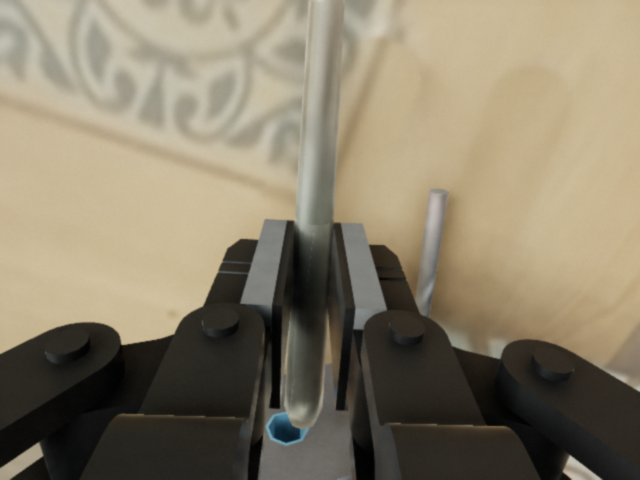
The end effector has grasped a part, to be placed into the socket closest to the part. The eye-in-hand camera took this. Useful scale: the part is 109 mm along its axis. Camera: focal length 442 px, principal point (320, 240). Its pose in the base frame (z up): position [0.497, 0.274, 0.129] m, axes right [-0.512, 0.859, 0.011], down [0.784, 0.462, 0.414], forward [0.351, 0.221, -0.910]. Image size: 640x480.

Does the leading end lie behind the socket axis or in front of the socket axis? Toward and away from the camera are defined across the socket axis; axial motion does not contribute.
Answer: in front
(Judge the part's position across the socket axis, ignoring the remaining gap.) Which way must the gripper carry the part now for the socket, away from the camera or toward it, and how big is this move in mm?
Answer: Away from the camera, 4.5 mm.
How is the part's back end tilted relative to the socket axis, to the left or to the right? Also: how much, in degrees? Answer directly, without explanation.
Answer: 0°
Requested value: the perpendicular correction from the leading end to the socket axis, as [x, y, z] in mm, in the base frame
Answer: [1.9, -3.8, -4.5]
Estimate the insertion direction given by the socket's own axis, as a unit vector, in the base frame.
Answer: [0.89, 0.45, 0.00]
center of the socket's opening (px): (287, 427)
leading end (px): (302, 418)
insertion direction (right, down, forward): [-0.07, 0.91, 0.41]
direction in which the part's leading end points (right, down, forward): [-0.06, 0.91, 0.41]
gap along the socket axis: 8.6 mm
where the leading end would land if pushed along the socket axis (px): (301, 440)
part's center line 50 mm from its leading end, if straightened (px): (313, 259)
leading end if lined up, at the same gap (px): (288, 405)
